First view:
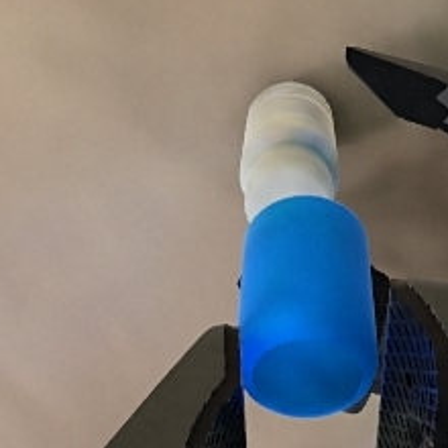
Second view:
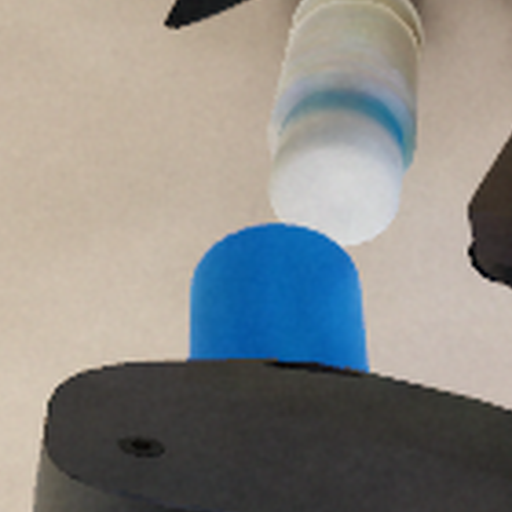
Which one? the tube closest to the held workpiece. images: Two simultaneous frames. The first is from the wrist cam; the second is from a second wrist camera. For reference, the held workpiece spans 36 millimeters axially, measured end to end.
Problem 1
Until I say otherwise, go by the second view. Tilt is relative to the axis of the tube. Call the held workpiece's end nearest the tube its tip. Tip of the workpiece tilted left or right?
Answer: Left

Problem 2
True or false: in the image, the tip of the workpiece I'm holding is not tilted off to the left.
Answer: False

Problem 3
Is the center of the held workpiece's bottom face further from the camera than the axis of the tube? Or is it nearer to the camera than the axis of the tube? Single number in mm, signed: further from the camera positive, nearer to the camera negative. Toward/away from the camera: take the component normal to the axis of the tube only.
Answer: -4

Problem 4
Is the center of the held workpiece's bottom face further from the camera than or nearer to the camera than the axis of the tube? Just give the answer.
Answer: nearer

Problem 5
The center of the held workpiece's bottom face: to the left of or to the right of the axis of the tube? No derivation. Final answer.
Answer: left

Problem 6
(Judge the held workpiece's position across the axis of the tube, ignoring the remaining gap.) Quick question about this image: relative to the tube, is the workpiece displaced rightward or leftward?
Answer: It's displaced leftward.
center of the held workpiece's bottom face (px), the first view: [305, 245]
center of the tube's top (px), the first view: [289, 205]
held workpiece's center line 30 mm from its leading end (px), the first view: [306, 352]
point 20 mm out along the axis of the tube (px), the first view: [289, 246]
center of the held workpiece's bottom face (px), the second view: [275, 290]
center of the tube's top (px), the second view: [333, 195]
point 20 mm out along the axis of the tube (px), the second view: [322, 268]
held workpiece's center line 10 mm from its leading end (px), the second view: [277, 336]
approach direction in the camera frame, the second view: [0.15, -0.64, 0.75]
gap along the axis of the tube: 32 mm
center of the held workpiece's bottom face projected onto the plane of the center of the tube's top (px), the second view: [298, 171]
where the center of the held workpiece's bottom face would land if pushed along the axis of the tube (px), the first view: [303, 180]
